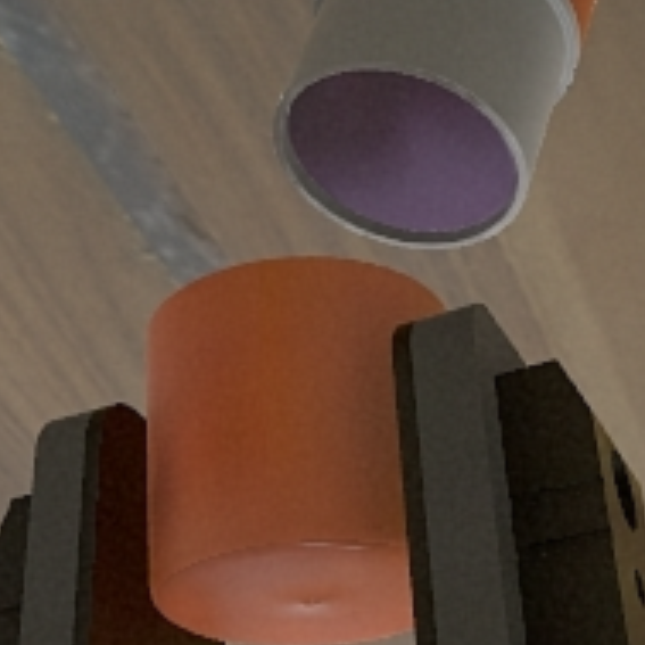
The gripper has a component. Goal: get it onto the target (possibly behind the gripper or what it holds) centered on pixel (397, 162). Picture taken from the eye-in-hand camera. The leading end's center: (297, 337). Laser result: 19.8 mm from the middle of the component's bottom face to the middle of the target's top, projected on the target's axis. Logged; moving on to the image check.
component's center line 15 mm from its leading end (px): (305, 491)
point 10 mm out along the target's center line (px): (367, 242)
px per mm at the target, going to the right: 10.7
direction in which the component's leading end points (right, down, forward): [-0.03, -0.89, 0.46]
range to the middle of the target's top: 14.2 cm
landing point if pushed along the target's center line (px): (359, 176)
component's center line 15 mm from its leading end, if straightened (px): (244, 476)

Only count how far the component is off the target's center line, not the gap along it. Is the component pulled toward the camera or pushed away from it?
pushed

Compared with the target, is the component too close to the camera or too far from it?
Too far

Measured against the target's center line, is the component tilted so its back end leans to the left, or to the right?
right

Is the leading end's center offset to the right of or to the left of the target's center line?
left

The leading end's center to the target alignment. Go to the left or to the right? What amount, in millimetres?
right, 2.9 mm
